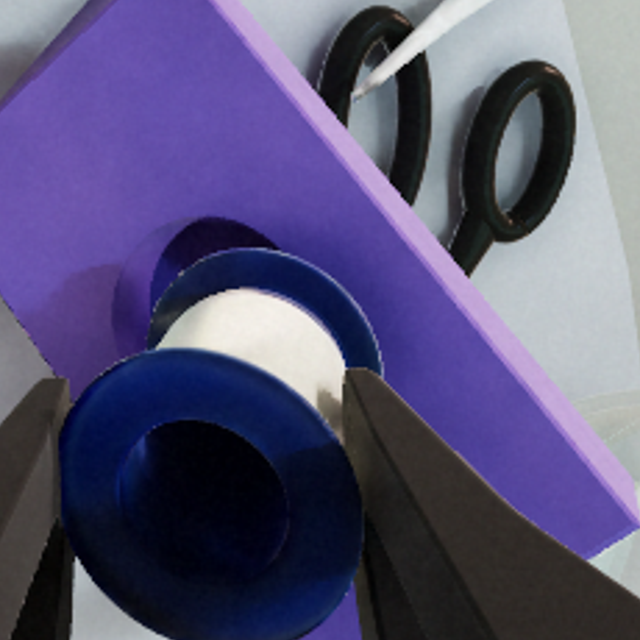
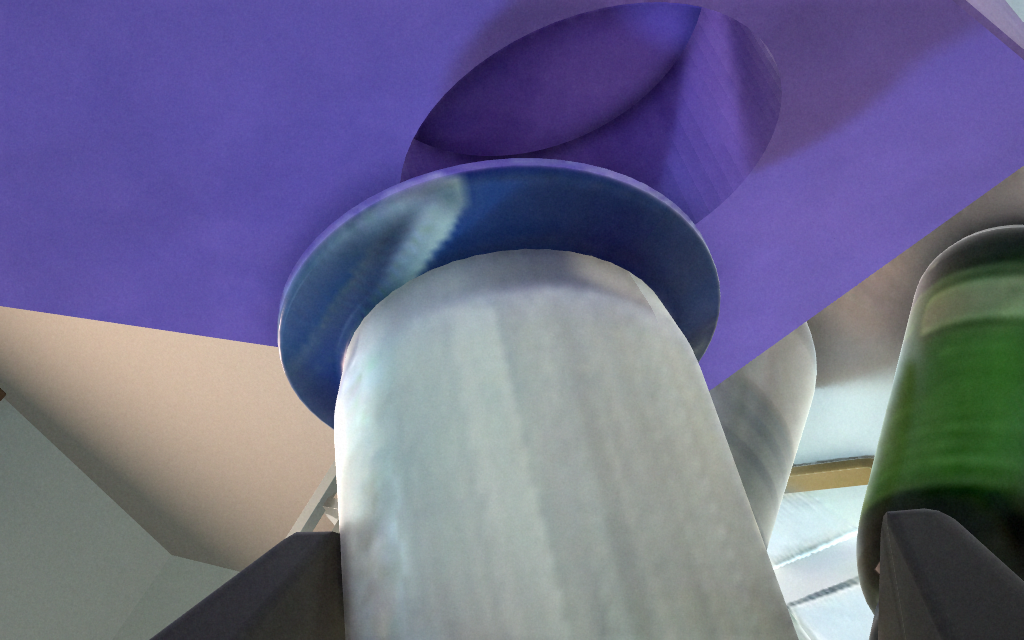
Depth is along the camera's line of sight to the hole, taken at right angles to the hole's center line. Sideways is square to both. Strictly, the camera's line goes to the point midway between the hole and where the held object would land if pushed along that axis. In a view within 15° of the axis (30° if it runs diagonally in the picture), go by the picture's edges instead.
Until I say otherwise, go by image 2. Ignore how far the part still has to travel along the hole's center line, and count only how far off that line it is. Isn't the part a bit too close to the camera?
Yes
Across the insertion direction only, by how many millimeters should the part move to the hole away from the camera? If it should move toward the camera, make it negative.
+3 mm
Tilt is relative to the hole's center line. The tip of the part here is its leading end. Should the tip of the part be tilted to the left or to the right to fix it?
The tip should be tilted to the left.
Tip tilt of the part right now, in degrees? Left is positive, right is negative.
-5°
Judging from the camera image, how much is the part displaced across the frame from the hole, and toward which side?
11 mm toward the left
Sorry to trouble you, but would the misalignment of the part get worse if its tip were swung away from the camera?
Yes
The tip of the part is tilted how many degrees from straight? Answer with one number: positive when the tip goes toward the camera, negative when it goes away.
-10°
